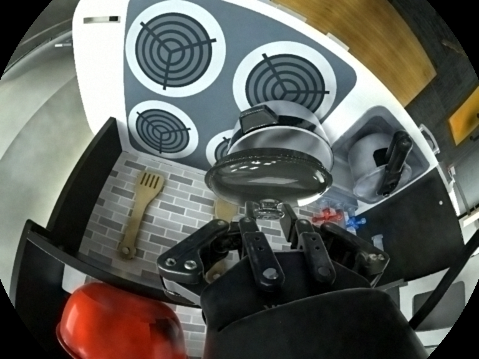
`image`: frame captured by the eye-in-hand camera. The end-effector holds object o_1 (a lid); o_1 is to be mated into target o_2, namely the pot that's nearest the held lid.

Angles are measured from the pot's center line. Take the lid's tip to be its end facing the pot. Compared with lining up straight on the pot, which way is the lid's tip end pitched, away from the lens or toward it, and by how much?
Toward the lens, 12°

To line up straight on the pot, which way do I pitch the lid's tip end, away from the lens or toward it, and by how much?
Away from the lens, 12°

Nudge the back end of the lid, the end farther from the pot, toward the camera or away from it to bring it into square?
Toward the camera

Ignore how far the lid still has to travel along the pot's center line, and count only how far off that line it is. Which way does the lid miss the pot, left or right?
left

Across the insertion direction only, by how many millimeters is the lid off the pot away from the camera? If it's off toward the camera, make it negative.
-16.6 mm
